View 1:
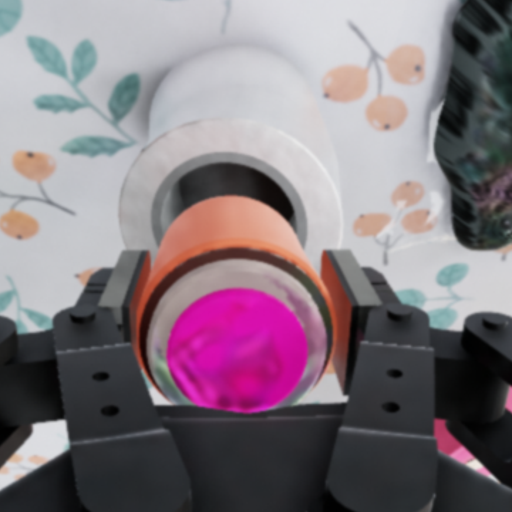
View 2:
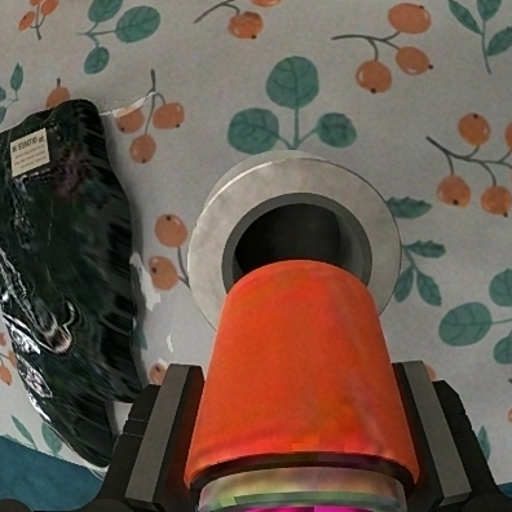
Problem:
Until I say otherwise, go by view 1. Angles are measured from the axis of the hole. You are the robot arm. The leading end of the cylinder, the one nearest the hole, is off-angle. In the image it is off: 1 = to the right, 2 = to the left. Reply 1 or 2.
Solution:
2

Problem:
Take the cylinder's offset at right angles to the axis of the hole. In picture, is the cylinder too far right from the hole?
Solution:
Yes

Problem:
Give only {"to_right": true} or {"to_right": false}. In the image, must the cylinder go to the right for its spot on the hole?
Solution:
{"to_right": false}

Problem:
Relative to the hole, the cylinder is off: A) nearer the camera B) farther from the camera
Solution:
A

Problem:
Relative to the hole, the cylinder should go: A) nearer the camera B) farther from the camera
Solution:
B

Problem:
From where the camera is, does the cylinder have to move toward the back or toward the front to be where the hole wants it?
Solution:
back

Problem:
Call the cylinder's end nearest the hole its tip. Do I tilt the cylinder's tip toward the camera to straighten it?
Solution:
Yes.
